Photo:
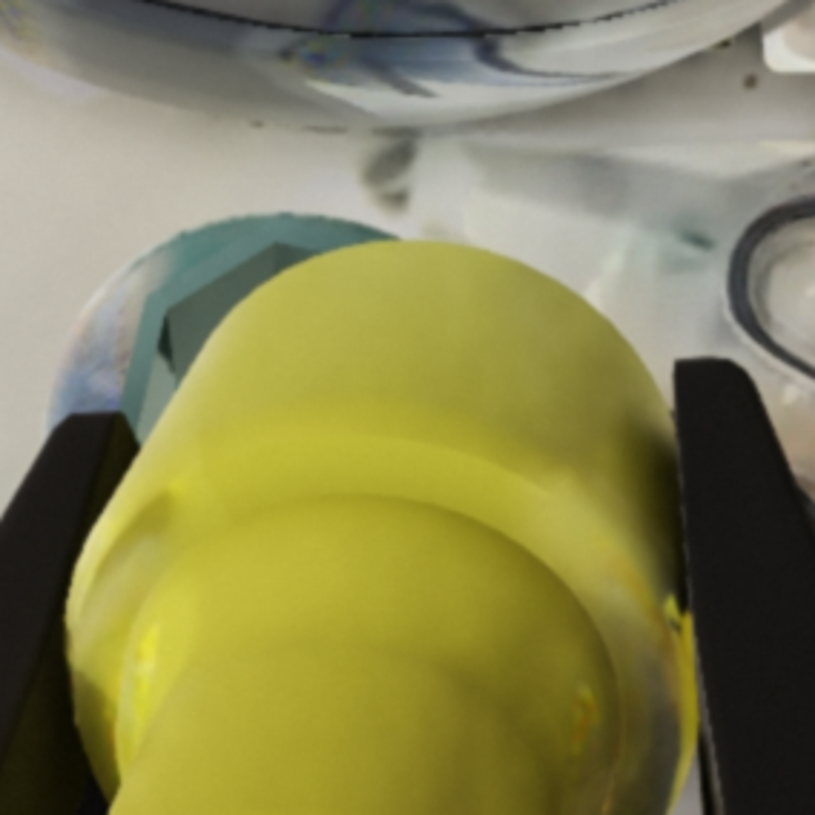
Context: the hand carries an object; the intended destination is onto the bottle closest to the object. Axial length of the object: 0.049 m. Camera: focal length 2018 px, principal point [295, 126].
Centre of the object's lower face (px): [425, 484]
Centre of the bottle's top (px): [307, 405]
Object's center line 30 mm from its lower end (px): [350, 777]
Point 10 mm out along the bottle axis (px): [313, 369]
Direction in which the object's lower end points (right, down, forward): [0.16, -0.23, 0.96]
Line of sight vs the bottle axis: 12°
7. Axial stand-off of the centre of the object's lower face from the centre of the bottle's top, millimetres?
Hard to tell from nearly end-on: roughly 4 to 17 mm. A side view would settle it.
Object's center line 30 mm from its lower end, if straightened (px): [491, 365]
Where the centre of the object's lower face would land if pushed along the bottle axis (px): [412, 509]
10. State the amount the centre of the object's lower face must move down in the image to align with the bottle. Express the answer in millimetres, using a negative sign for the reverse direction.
-6
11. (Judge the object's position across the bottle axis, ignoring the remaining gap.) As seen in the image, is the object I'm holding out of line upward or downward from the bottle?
downward
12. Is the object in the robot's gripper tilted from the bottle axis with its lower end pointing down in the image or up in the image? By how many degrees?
Up, 32°
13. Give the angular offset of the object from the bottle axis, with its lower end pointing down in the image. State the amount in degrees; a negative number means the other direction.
-32
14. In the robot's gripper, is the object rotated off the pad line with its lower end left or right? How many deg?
Right, 1°
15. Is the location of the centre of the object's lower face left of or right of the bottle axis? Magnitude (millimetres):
Right, 6 mm
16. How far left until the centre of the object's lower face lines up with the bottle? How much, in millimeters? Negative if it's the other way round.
6
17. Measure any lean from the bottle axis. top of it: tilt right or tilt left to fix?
right
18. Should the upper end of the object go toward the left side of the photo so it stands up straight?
No
